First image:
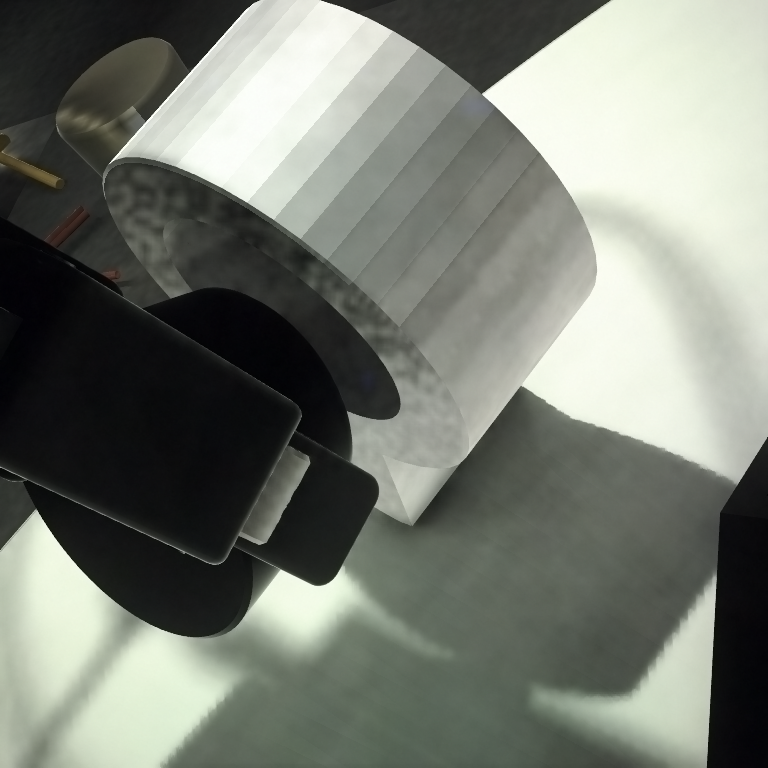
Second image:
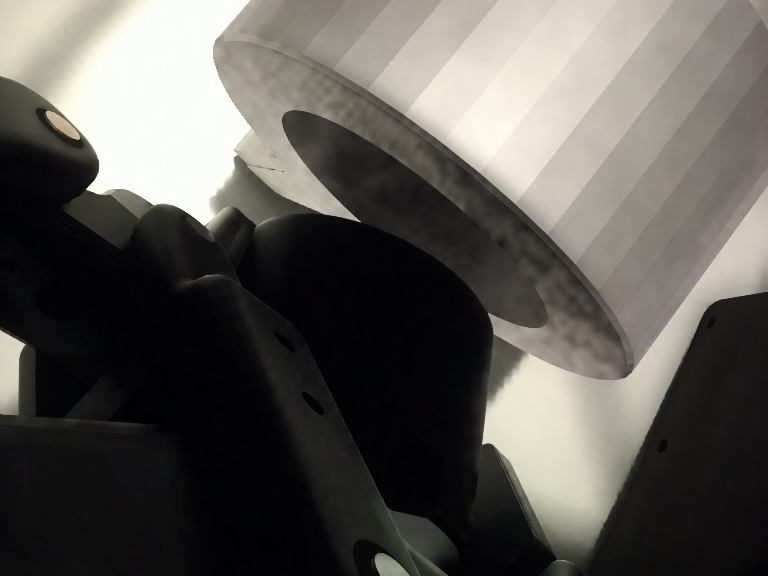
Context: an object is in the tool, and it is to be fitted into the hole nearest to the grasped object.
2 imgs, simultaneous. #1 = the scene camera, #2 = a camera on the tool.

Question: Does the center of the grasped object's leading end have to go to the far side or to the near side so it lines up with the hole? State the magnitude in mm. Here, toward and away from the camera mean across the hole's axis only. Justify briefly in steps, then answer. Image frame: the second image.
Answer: The second image: leading end at (369, 294), hole at (410, 225)
The first image: leading end at (261, 394), hole at (280, 322)
Let g be the gap along the axis, d the offset away from the second image's camera, and s the offset to the right in the second image
s ≈ 1.8 mm
In the second image it looks 14.3 mm out along the axis: 0.98 g + 0.22 d = 14.3
In the first image it looks 6.0 mm across the axis (right is positive): 0.9 d + 0.43 s = 6.0
Solving: g = 13.3 mm, d = 5.8 mm
Answer: 5.8 mm to the near side

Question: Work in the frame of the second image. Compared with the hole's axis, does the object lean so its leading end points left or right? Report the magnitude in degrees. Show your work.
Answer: Leading end at (369, 294)
10 mm back along its center line: (347, 341)
If it were straight, that would be at (334, 337)
The difference has a component of 12.1 px right
At about 5.68 px/mm, that's 12.1 / 5.68 = 2.1 mm
Its back end leans asin(2.1 / 10) = 12° that way, so its leading end points left
Answer: 12° left

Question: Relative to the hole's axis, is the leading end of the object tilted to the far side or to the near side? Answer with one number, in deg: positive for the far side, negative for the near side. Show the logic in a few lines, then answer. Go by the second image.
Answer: If it were straight, the object would be seen about 83° from end-on
It's seen about 64° from end-on
Its back end leans 83 - 64 = 19° to the near side, so its leading end points to the far side
Answer: 19
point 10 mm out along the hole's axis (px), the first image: (248, 360)
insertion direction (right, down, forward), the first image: [0.59, -0.75, 0.30]
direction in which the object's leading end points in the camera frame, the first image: [0.63, -0.49, 0.61]
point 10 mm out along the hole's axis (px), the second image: (375, 269)
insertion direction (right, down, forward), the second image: [0.62, -0.78, 0.14]
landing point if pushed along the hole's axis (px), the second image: (414, 237)
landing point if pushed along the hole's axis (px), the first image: (303, 342)
